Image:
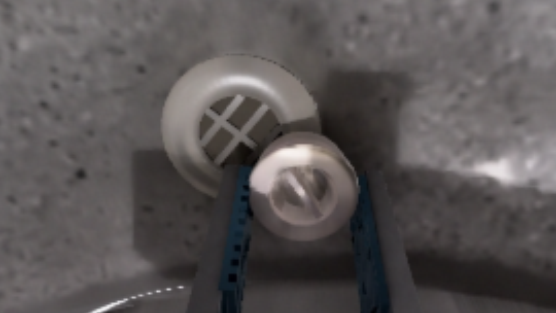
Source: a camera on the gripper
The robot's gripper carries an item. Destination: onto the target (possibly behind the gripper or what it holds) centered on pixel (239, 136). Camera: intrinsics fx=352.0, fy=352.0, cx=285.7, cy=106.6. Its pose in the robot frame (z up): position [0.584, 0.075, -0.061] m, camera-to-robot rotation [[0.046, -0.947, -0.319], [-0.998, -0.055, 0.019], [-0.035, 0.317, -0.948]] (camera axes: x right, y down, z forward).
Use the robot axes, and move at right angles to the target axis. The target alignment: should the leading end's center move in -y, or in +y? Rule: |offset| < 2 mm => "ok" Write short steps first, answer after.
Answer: Move right ≈ -24.2 mm, along [-0.12, -0.99, 0.00]
Move away from the camera ≈ -8.9 mm, along [-0.99, 0.12, 0.00]
y: -24.2 × -0.99 + -8.9 × 0.12 = 22.9 mm
Answer: +y

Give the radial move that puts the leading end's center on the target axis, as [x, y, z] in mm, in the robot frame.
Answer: [11.8, 23.0, 0.0]

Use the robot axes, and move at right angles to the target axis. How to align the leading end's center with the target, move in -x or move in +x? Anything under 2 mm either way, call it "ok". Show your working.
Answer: Move right ≈ -24.2 mm, along [-0.12, -0.99, 0.00]
Move away from the camera ≈ -8.9 mm, along [-0.99, 0.12, 0.00]
x: -24.2 × -0.12 + -8.9 × -0.99 = 11.7 mm
Answer: +x

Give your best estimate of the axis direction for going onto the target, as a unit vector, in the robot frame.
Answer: [0.00, 0.00, -1.00]

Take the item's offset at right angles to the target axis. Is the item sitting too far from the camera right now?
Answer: Yes

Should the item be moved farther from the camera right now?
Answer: No

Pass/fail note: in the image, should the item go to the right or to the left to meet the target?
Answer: To the left

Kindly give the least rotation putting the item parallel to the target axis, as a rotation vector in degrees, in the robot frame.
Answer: [-1, -1, 0]

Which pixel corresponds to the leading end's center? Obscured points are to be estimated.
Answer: (302, 171)

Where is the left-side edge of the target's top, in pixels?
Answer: (164, 124)

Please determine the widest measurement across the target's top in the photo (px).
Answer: 152

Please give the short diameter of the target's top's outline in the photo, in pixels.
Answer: 137

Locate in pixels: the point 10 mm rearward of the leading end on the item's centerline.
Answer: (302, 185)

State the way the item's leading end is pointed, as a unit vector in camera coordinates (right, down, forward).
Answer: [0.03, -0.30, 0.95]

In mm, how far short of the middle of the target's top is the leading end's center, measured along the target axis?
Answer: 1.4 mm
